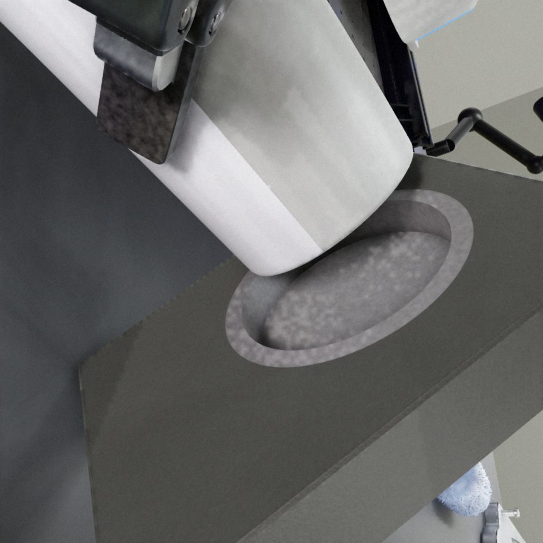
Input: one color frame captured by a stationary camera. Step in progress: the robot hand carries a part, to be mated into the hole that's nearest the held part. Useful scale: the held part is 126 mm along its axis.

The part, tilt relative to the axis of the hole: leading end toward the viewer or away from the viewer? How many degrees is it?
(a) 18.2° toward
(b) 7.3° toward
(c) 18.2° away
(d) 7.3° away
b
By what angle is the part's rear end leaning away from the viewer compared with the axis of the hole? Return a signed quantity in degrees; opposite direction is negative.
+7.3
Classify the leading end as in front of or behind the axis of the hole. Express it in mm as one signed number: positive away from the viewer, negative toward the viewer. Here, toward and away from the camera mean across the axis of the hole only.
+24.2
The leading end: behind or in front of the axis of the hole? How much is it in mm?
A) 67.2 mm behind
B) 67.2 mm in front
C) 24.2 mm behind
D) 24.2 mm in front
C
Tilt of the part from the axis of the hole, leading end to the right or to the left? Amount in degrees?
right, 10.1°
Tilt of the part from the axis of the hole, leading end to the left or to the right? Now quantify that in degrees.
right, 10.1°
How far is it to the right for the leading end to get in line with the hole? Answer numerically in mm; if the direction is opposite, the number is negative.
-6.5
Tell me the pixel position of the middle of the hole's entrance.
(339, 267)
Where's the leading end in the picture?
(328, 208)
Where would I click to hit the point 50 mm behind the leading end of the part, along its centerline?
(239, 97)
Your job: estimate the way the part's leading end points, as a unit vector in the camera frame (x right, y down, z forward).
[0.63, 0.71, 0.33]
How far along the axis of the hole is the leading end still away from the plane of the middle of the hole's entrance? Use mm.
9.3 mm
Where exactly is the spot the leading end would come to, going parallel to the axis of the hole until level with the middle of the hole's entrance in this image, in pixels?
(339, 228)
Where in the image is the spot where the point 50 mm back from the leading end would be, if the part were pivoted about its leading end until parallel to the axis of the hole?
(262, 83)
